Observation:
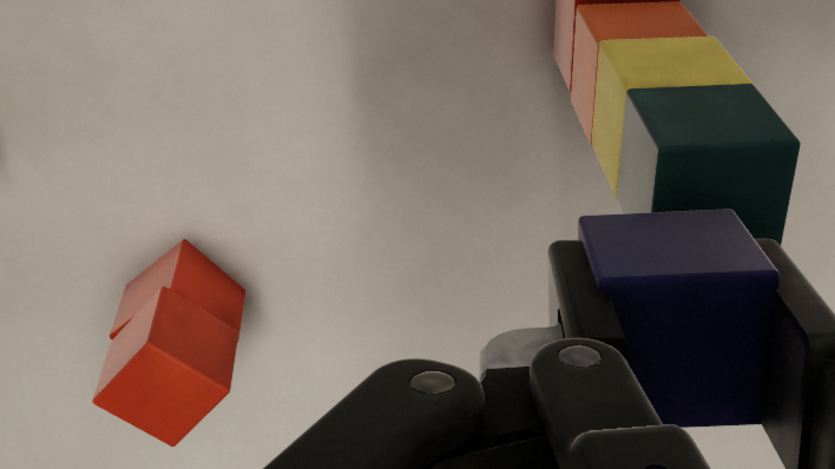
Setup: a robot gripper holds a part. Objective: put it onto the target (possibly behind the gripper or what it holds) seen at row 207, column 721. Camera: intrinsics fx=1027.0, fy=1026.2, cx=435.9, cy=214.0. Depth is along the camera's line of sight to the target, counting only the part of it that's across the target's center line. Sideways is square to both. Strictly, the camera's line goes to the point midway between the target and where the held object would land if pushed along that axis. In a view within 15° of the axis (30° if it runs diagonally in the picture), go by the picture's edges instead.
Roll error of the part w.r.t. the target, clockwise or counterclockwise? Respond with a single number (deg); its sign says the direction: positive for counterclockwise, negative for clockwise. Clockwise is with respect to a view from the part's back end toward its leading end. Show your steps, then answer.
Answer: Across its leading end, its midline runs from (577, 284) to (729, 277)
Matched to the target, that would run from (577, 281) to (729, 280)
So it's rolled about 2° counterclockwise
Answer: 2
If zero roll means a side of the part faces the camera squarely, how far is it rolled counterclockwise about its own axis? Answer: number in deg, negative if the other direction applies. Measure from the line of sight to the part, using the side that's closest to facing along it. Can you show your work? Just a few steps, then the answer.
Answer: Across its leading end, its midline runs from (577, 284) to (729, 277)
Square to the camera, that would run from (583, 310) to (725, 250)
So it's rolled about 23° clockwise
Answer: -23
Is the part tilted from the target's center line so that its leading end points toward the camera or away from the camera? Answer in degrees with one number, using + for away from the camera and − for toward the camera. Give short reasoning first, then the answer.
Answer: If it were straight, the part would be seen about 38° from end-on
It's seen about 27° from end-on
Its back end leans 38 - 27 = 11° toward the camera, so its leading end points away from the camera
Answer: 11
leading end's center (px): (653, 281)
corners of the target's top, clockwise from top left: (659, 147), (804, 140), (779, 263), (644, 270)
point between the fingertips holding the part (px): (657, 292)
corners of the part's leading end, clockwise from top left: (577, 214), (733, 207), (726, 344), (577, 350)
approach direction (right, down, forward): [-0.07, -0.52, 0.85]
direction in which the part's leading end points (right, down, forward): [0.01, -0.36, 0.93]
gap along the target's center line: 15.1 mm
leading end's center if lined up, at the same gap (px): (749, 254)
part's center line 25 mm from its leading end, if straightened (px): (696, 377)
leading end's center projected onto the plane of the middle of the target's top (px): (632, 233)
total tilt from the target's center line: 11 degrees
